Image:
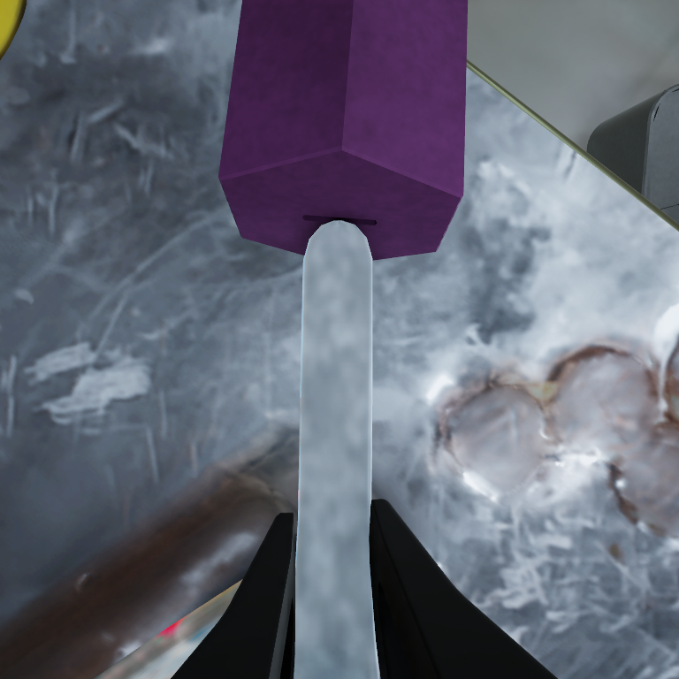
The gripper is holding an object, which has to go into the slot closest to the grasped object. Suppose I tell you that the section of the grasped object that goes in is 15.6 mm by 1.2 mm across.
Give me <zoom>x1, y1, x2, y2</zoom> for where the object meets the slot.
<zoom>160, 130, 510, 480</zoom>
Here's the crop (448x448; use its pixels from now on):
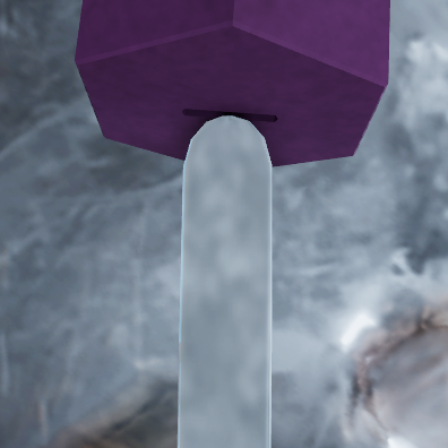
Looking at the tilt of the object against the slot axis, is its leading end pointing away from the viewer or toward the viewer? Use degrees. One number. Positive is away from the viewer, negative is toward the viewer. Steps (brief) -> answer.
If it were straight, the object would be seen about 65° from end-on
It's seen about 68° from end-on
Its tail end leans 68 - 65 = 3° away from the viewer, so its leading end points toward the viewer
So: -3
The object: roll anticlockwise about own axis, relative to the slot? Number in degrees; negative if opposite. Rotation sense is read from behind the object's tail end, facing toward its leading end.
+6
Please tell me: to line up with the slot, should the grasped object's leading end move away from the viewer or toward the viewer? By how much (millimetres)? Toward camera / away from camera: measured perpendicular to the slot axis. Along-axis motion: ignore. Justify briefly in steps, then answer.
Leading end at (227, 117), slot at (229, 115)
Gap along the axis ≈ 0.6 mm
Pushed straight in, it lands at (228, 114)
Its miss has a component of 0.9 px toward the viewer
Scale that way ≈ 2.49 px/mm
Offset = 0.9 / 2.49 = 0.4 mm
So: 0.4 mm away
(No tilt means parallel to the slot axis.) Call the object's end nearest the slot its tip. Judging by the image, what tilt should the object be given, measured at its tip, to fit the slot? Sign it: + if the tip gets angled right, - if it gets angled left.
4°
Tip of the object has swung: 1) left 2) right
1
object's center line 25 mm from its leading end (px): (226, 255)
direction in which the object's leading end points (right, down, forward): [0.01, -0.98, 0.18]
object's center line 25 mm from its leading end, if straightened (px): (217, 253)
